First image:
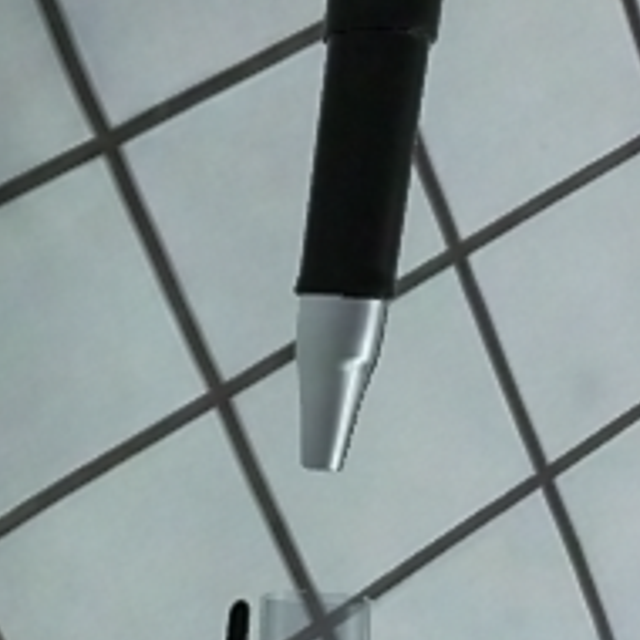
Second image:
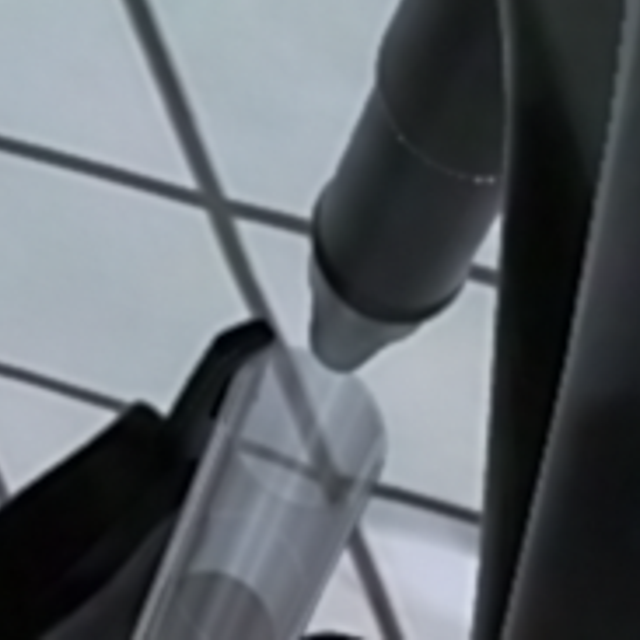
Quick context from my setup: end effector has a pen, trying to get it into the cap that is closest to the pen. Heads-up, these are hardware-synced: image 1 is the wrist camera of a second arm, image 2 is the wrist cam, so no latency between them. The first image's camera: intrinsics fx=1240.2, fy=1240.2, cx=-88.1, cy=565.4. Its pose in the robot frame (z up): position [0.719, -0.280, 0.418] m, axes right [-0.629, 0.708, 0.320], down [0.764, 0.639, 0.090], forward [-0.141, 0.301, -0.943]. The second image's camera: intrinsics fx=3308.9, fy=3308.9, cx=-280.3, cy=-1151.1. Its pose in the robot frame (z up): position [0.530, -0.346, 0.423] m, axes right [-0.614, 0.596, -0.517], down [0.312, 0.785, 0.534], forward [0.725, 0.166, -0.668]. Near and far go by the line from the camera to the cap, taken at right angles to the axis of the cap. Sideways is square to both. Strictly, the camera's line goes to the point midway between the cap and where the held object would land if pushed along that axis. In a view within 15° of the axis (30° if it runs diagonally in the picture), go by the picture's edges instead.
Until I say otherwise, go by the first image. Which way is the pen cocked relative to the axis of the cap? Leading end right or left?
Left

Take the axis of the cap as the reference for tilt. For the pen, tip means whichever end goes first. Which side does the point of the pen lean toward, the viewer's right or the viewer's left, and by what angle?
The viewer's left, 4.7°

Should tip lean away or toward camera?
toward

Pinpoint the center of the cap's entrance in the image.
(315, 597)

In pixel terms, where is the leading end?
(321, 470)

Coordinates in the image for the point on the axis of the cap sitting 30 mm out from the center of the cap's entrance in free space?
(330, 263)

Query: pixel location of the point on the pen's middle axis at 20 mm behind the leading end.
(351, 243)

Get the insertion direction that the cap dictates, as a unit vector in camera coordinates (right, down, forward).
[-0.01, 1.00, 0.10]

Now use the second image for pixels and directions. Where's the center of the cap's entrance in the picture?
(305, 428)

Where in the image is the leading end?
(338, 342)

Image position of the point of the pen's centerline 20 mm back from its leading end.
(404, 212)

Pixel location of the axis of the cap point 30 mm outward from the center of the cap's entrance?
(409, 187)

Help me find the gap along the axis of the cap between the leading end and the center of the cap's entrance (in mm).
12

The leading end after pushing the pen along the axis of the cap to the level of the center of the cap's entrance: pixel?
(301, 429)

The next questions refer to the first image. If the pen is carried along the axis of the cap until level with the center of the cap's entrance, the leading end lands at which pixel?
(315, 598)
